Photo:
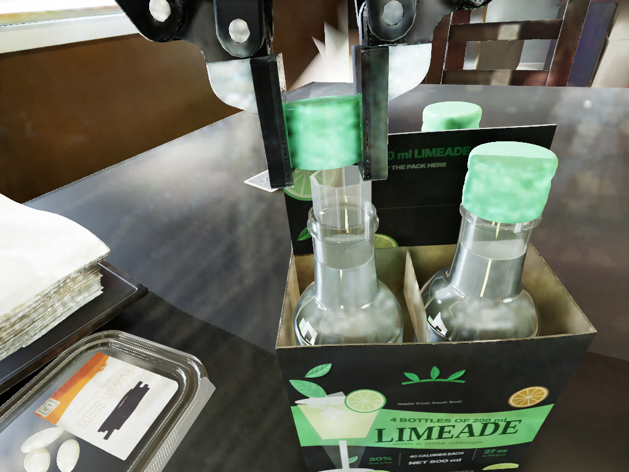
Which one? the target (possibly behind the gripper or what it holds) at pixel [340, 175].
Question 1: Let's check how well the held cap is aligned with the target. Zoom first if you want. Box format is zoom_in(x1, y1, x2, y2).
zoom_in(250, 90, 390, 230)
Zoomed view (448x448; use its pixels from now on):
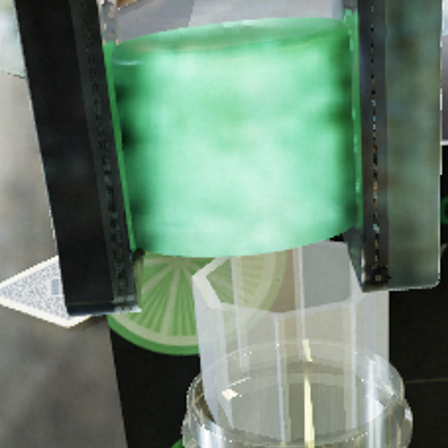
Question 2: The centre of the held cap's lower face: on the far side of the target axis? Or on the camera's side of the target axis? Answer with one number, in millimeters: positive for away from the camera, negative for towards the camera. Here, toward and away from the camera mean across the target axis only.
+4.0
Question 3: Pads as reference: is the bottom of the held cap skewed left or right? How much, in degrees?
0.7 deg right
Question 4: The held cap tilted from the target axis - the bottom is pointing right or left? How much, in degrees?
1.1 deg right
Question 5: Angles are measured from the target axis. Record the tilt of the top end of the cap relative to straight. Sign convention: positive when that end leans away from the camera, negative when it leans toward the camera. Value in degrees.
6.9°
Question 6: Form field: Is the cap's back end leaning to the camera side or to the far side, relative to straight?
The back end leans 6.9° to the far side.
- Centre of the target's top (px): (288, 274)
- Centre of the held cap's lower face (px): (244, 222)
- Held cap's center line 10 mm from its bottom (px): (235, 124)
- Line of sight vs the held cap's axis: 75.3 deg
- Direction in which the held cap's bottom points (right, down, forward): [0.11, 0.89, 0.45]
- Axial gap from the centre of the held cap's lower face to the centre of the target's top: 4.5 mm
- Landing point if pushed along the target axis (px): (247, 262)
